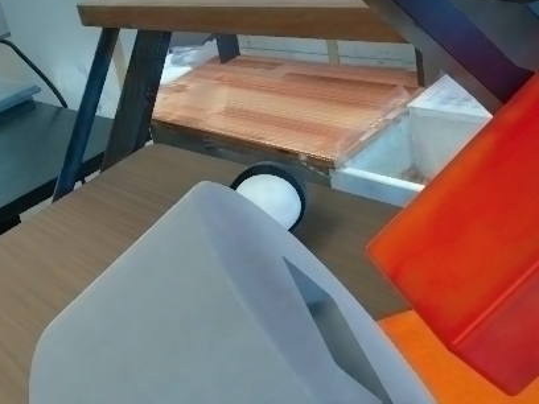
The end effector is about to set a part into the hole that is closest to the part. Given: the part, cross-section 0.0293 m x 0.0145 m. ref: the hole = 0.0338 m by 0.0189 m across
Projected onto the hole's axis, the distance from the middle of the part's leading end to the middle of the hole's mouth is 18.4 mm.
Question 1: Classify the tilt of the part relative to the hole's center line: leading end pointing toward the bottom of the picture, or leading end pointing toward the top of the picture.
down
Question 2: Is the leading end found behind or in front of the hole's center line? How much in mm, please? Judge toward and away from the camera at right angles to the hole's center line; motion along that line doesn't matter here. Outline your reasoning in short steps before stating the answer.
Leading end at [427, 316], hole at [333, 325]
Gap along the axis ≈ 18.4 mm
Pushed straight in, it lands at [345, 380]
Its miss has a component of 25.3 px toward the viewer
Scale that way ≈ 1.26 px/mm
Offset = 25.3 / 1.26 = 20.1 mm
Answer: in front, 20.1 mm
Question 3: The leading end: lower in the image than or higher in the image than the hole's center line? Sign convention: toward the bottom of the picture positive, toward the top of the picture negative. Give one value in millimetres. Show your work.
Leading end at [427, 316], hole at [333, 325]
Gap along the axis ≈ 18.4 mm
Pushed straight in, it lands at [345, 380]
Its miss has a component of 49.5 px toward the bottom of the picture
Scale that way ≈ 5.95 px/mm
Offset = 49.5 / 5.95 = 8.3 mm
Answer: 8.3
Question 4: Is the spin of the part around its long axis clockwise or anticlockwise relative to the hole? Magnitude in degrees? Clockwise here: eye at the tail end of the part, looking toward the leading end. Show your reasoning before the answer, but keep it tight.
Across its leading end, its midline runs from [397, 293] to [456, 338]
Matched to the hole, that would run from [399, 295] to [455, 336]
So it's rolled about 4° clockwise
Answer: clockwise, 4°
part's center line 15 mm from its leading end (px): [492, 253]
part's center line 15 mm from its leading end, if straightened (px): [500, 260]
